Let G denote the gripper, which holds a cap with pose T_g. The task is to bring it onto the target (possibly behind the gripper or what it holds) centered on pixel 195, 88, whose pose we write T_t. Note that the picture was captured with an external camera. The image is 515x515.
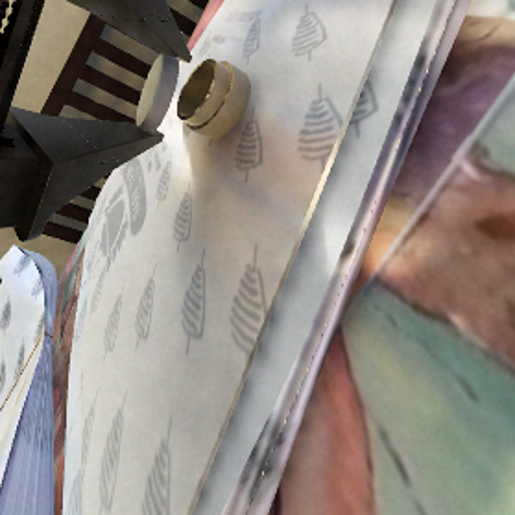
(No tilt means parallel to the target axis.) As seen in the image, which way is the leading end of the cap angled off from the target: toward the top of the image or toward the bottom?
top

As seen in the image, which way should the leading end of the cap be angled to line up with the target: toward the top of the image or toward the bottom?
bottom

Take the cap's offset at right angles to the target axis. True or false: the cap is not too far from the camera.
False

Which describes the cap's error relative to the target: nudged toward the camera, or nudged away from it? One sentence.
It's nudged away from the camera.

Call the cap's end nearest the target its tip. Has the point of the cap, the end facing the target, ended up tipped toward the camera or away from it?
Toward the camera

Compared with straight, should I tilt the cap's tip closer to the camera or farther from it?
Farther from the camera.
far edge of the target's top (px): (183, 84)
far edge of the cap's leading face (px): (158, 90)
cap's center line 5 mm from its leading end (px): (154, 92)
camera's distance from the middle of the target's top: 14.4 cm
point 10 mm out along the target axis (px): (178, 79)

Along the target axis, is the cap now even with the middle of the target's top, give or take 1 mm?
no
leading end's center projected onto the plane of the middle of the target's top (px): (181, 103)
